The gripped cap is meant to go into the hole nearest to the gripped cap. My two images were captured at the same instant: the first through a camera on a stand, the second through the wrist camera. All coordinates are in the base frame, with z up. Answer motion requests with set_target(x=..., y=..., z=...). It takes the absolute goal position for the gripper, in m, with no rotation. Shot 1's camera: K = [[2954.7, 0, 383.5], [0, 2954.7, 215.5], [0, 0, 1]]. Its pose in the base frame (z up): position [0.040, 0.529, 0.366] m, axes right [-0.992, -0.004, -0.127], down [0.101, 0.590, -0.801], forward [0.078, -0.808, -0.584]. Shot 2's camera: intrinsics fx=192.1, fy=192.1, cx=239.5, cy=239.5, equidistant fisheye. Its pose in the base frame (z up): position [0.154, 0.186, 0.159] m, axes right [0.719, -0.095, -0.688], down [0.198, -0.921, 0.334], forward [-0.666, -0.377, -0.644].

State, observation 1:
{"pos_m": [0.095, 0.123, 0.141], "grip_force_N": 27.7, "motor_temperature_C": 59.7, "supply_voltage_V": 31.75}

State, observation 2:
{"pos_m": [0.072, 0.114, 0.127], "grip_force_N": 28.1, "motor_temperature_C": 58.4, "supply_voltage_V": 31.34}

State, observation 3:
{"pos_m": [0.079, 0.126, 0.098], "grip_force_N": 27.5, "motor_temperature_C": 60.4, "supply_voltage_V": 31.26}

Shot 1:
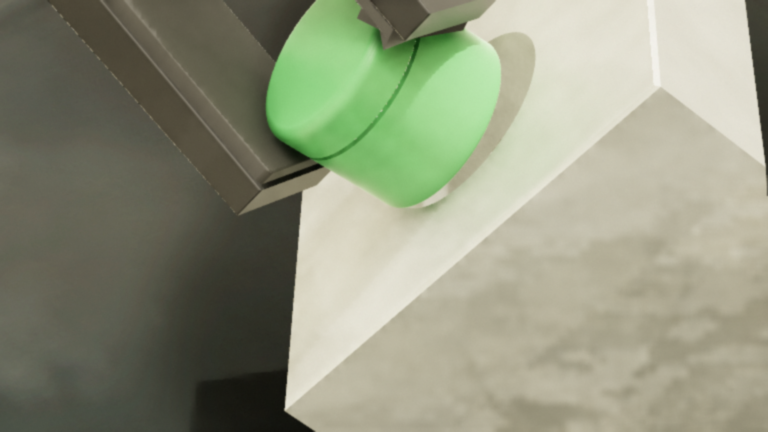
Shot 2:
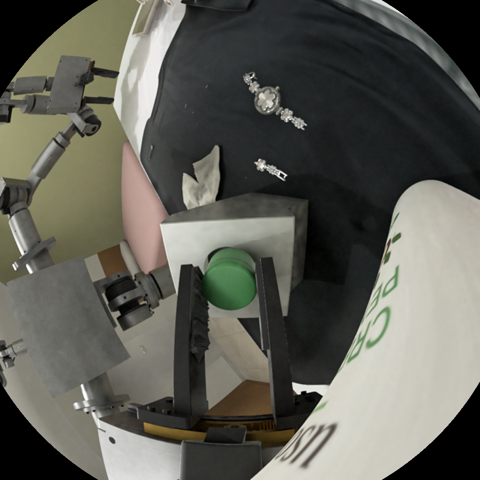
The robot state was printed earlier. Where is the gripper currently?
[0.079, 0.126, 0.098]
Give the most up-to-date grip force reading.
27.5 N
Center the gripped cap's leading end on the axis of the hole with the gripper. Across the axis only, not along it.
set_target(x=0.077, y=0.125, z=0.100)
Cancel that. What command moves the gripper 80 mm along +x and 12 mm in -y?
set_target(x=0.159, y=0.114, z=0.098)
